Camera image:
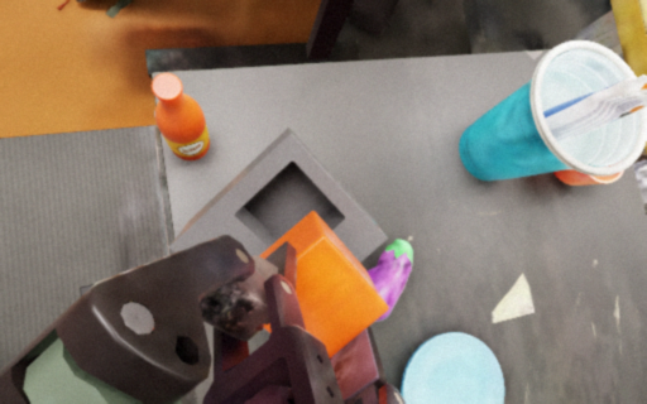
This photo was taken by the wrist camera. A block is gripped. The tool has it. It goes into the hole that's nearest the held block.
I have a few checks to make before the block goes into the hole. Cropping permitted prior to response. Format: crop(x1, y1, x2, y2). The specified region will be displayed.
crop(190, 120, 470, 400)
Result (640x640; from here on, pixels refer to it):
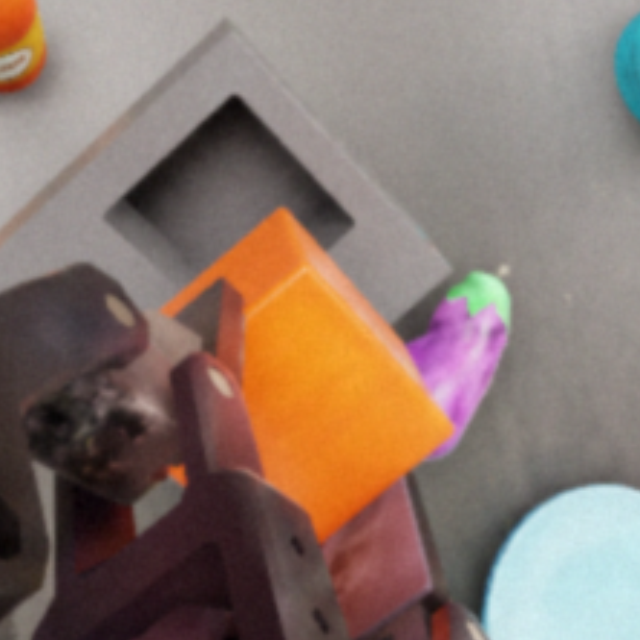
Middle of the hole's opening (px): [232, 219]
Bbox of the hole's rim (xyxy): [100, 91, 358, 337]
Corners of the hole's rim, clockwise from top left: [100, 216], [234, 91], [358, 223], [229, 337]
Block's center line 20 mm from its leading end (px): [280, 372]
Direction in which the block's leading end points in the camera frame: [-0.12, -0.22, 0.97]
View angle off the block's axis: 23 deg
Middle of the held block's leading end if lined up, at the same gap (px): [235, 253]
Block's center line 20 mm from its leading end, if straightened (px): [279, 377]
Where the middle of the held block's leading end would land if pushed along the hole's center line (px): [265, 295]
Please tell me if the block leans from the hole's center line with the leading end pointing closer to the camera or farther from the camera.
Farther
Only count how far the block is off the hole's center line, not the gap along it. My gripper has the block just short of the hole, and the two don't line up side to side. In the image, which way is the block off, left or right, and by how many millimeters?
Right, 6.0 mm
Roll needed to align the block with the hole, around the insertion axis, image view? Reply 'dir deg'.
ccw 2
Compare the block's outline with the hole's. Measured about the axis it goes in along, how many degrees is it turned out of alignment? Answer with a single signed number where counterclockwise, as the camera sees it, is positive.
-2 degrees
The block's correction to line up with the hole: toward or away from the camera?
Toward
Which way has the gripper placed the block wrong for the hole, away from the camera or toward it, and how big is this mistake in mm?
Away from the camera, 22.3 mm.
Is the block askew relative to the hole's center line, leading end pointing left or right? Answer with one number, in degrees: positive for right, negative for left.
-1
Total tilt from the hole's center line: 3 deg
